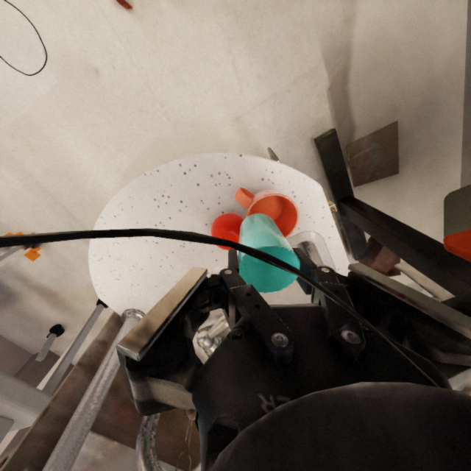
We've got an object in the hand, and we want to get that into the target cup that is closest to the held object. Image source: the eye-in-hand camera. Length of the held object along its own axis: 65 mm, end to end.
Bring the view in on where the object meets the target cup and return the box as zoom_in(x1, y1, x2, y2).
zoom_in(220, 150, 350, 280)
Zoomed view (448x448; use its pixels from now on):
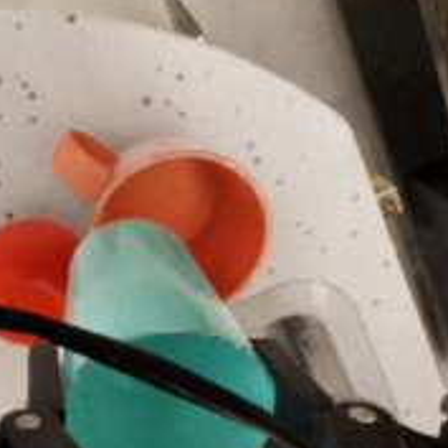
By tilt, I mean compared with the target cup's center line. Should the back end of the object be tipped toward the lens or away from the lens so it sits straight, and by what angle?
Toward the lens, 4°
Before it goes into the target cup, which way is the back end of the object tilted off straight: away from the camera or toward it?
The back end is tilted 4° away from the camera.
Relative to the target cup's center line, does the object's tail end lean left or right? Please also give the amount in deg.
0 degrees
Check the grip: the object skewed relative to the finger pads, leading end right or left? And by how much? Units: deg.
Right, 1 degree
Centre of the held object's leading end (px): (129, 272)
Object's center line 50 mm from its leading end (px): (154, 376)
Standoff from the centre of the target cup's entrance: 0.0111 m
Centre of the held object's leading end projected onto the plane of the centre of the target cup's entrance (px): (126, 256)
